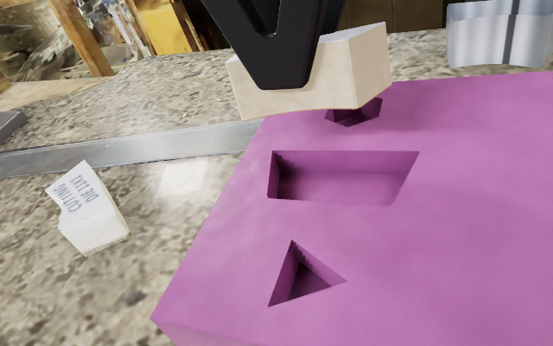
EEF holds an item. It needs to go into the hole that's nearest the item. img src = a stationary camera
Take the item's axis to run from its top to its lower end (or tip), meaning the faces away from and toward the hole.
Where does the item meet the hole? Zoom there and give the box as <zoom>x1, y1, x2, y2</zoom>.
<zoom>140, 0, 450, 310</zoom>
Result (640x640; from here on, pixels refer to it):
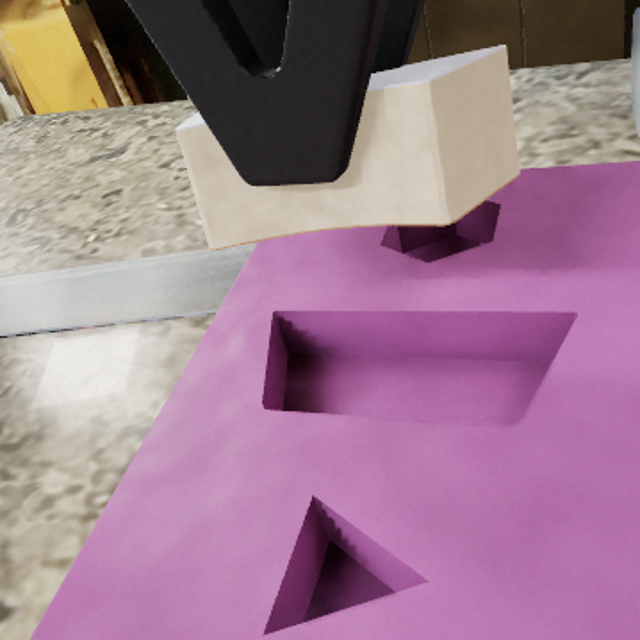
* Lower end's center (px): (344, 215)
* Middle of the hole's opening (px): (398, 360)
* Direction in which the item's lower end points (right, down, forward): [0.23, 0.88, 0.40]
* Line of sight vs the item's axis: 75.3 degrees
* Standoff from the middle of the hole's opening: 22.3 mm
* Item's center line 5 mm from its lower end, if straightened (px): (337, 186)
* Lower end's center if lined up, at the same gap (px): (372, 244)
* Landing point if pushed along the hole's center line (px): (371, 328)

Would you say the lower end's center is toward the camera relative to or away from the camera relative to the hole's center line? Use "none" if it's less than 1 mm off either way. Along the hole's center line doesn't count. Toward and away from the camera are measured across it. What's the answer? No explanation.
Away

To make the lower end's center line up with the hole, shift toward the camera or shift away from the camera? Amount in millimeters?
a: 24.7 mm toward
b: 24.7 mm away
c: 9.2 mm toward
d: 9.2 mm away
c

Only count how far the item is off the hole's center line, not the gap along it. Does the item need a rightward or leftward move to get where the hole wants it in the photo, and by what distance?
Rightward, 2.9 mm

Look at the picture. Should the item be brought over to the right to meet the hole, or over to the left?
right

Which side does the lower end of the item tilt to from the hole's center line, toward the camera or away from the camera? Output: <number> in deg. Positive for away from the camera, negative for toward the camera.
-16.0

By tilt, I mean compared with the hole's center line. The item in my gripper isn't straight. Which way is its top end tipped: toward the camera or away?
Away from the camera.
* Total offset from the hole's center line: 9.7 mm
